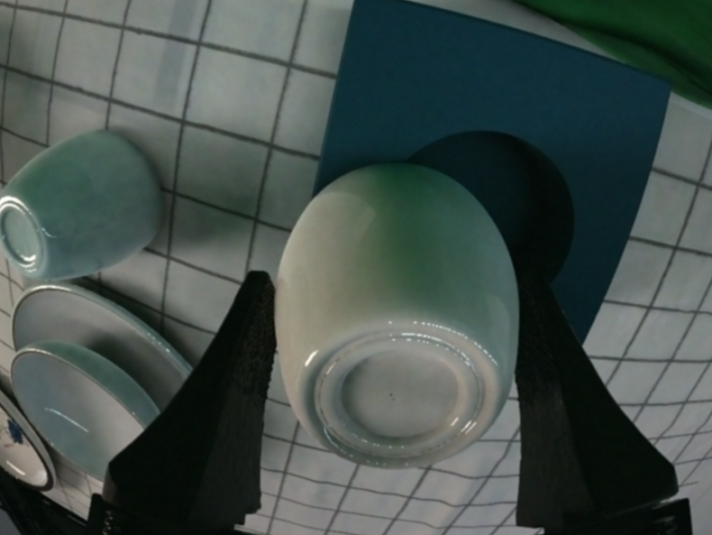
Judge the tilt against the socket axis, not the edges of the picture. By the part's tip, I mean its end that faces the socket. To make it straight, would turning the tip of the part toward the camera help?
Yes
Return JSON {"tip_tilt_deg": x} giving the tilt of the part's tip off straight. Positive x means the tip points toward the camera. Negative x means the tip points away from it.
{"tip_tilt_deg": -4}
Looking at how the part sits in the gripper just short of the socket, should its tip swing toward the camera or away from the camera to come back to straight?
Its tip should swing 4° toward the camera.
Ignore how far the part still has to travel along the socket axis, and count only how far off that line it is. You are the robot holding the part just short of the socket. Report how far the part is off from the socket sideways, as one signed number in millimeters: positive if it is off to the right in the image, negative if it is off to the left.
-31.1 mm
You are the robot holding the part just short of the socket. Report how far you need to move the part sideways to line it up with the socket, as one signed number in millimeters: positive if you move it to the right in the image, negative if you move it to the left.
+31.1 mm
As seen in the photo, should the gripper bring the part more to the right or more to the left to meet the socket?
It should bring it more to the right.
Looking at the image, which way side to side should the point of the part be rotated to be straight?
Right
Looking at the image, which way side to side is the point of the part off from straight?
Left
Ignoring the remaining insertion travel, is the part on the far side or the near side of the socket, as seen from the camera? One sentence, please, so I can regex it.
It is on the far side.
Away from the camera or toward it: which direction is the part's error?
Away from the camera.
